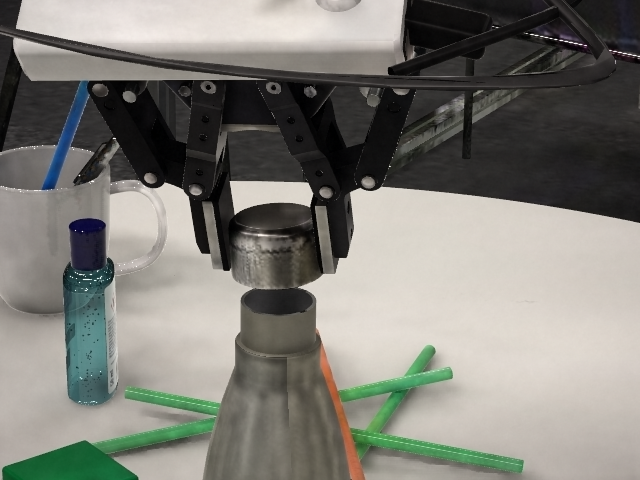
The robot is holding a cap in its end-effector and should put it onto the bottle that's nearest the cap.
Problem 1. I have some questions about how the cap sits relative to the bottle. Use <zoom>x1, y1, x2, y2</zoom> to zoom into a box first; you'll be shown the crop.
<zoom>200, 170, 370, 340</zoom>
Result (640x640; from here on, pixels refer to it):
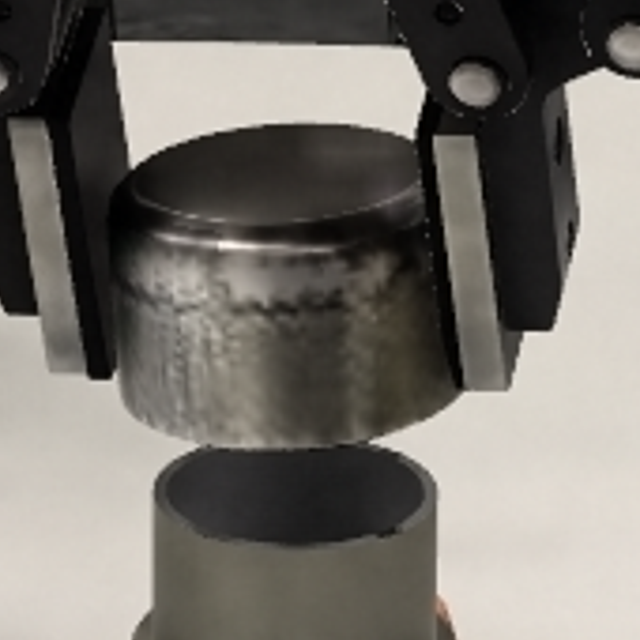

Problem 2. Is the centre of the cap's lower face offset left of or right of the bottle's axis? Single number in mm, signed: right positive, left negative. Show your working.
Leading end at [296, 394], bottle at [295, 490]
Gap along the axis ≈ 11.7 mm
Pushed straight on, it lands at [296, 490]
Its miss has a component of 0.7 px right
Scale that way ≈ 8.93 px/mm
Offset = 0.7 / 8.93 = 0.1 mm
=> +0.1

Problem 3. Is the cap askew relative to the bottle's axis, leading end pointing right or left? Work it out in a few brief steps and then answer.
Leading end at [296, 394]
20 mm back along its center line: [285, 226]
If it were straight, that would be at [297, 227]
The difference has a component of 12.0 px left
At about 9.05 px/mm, that's 12.0 / 9.05 = 1.3 mm
Its tail end leans asin(1.3 / 20) = 4° that way, so its leading end points right
=> right

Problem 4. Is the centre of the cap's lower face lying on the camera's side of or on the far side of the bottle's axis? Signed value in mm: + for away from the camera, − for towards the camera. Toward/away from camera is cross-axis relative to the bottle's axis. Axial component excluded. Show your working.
Leading end at [296, 394], bottle at [295, 490]
Gap along the axis ≈ 11.7 mm
Pushed straight on, it lands at [296, 490]
Its miss has a component of 0.1 px away from the camera
Scale that way ≈ 3.63 px/mm
Offset = 0.1 / 3.63 = 0.0 mm
=> 0.0

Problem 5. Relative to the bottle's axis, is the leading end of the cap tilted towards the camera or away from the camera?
towards

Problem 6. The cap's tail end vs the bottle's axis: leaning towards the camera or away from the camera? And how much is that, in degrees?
2° away

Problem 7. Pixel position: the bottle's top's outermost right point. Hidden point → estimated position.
[439, 490]

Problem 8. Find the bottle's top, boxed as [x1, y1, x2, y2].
[153, 433, 436, 548]

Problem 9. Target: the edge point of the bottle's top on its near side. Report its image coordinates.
[295, 550]

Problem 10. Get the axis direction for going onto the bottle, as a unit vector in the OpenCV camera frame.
[-0.01, 0.92, 0.38]
